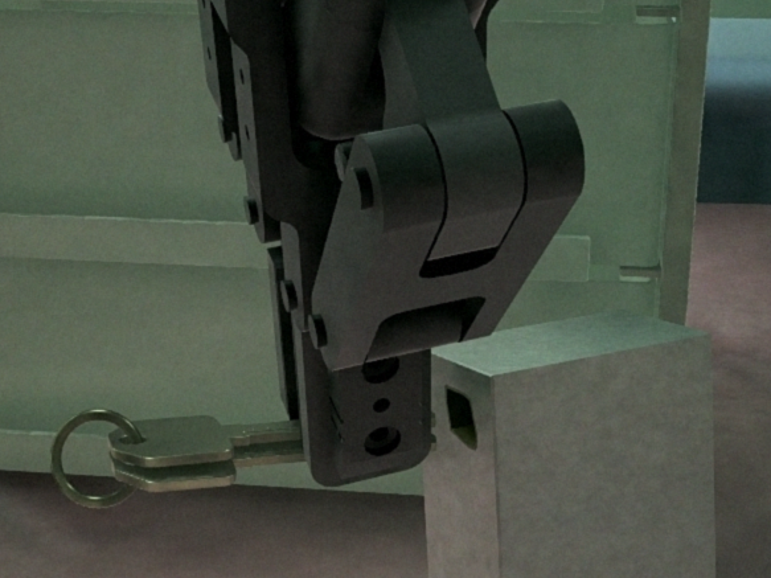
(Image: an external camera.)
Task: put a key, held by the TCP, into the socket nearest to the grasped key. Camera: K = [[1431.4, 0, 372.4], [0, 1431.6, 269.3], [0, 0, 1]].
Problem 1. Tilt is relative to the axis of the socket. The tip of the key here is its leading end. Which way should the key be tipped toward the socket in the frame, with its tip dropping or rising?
rising
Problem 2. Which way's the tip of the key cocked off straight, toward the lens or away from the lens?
Toward
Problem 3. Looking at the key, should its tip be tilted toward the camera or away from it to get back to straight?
away
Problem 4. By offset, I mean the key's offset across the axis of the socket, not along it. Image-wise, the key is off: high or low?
Low
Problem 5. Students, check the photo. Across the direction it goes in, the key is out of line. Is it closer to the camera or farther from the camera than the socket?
Farther
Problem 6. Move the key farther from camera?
No
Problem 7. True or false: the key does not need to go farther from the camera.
True
